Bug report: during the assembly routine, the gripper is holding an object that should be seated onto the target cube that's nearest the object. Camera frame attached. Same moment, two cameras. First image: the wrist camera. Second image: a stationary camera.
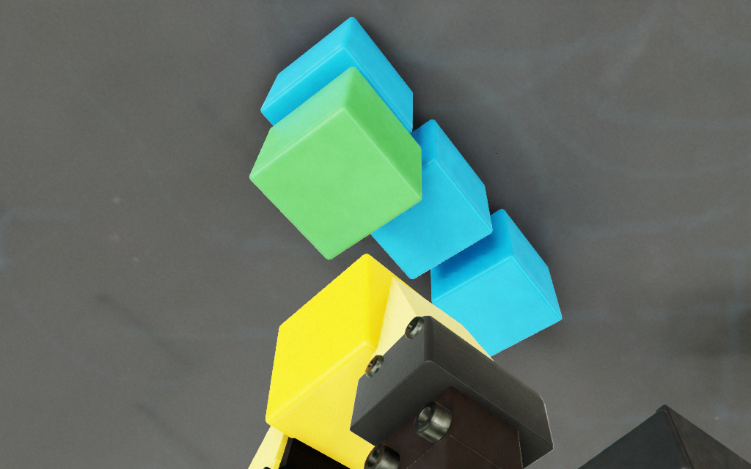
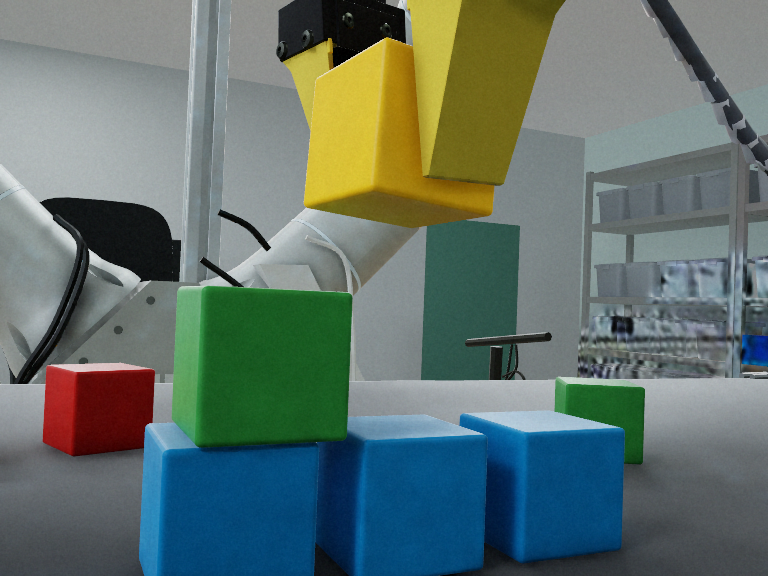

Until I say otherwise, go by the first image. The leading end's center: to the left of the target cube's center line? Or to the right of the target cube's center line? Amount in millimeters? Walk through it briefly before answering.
Leading end at [367, 324], target cube at [422, 223]
Gap along the axis ≈ 47.7 mm
Pushed straight on, it lands at [377, 221]
Its miss has a component of 45.5 px to the left
Scale that way ≈ 3.43 px/mm
Offset = 45.5 / 3.43 = 13.3 mm
Answer: left, 13.3 mm
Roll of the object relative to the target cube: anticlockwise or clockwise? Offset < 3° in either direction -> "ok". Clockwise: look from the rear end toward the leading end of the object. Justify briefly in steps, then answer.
Across its leading end, its midline runs from [320, 289] to [412, 357]
Matched to the target cube, that would run from [326, 284] to [405, 361]
So it's rolled about 8° anticlockwise
Answer: anticlockwise
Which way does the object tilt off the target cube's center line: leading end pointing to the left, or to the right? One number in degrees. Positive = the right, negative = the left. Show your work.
Leading end at [367, 324]
10 mm back along its center line: [367, 353]
If it were straight, that would be at [365, 352]
The difference has a component of 2.7 px to the right
At about 4.48 px/mm, that's 2.7 / 4.48 = 0.6 mm
Its rear end leans asin(0.6 / 10) = 3° that way, so its leading end points to the left
Answer: -3
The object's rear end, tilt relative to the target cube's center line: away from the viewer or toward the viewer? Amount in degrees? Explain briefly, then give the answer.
If it were straight, the object would be seen about 39° from end-on
It's seen about 40° from end-on
Its rear end leans 40 - 39 = 1° away from the viewer, so its leading end points toward the viewer
Answer: away, 1°
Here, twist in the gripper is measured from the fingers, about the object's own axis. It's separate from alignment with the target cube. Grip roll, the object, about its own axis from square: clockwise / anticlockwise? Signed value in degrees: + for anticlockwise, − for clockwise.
-7
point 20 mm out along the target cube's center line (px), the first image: [423, 261]
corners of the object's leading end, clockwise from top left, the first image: [277, 325], [366, 249], [458, 322], [369, 388]
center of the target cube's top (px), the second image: [399, 425]
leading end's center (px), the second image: [395, 212]
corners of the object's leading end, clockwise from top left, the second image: [301, 207], [372, 189], [494, 216], [412, 229]
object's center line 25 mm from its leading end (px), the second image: [404, 98]
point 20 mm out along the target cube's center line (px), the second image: [402, 338]
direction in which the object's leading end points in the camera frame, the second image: [-0.09, 0.99, -0.08]
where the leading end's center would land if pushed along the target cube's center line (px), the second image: [386, 435]
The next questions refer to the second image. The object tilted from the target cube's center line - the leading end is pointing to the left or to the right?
left
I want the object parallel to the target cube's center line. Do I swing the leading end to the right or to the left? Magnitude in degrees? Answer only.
right, 3°
